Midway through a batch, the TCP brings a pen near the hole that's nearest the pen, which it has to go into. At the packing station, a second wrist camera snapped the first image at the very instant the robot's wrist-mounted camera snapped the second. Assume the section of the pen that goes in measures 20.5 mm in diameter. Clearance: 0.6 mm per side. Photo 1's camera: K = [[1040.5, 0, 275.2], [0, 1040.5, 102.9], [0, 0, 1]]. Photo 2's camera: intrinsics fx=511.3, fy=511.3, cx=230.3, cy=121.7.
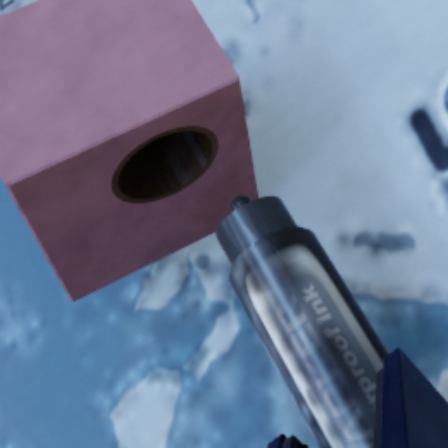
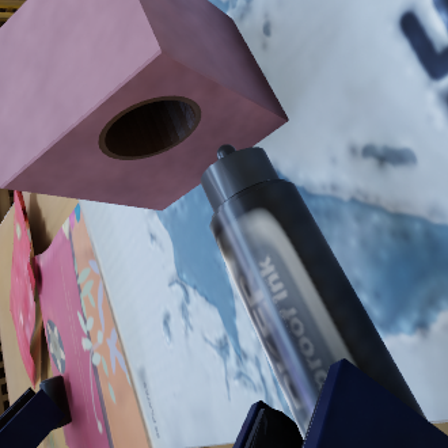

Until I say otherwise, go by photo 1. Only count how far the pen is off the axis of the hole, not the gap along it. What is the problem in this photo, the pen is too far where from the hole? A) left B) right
B
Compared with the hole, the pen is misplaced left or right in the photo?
Right
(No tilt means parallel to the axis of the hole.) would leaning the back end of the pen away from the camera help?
no
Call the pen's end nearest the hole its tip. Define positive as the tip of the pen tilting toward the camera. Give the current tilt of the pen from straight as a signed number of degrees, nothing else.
2
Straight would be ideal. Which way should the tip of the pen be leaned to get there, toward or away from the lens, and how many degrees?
Away from the lens, 2°
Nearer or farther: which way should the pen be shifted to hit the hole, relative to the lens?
Nearer
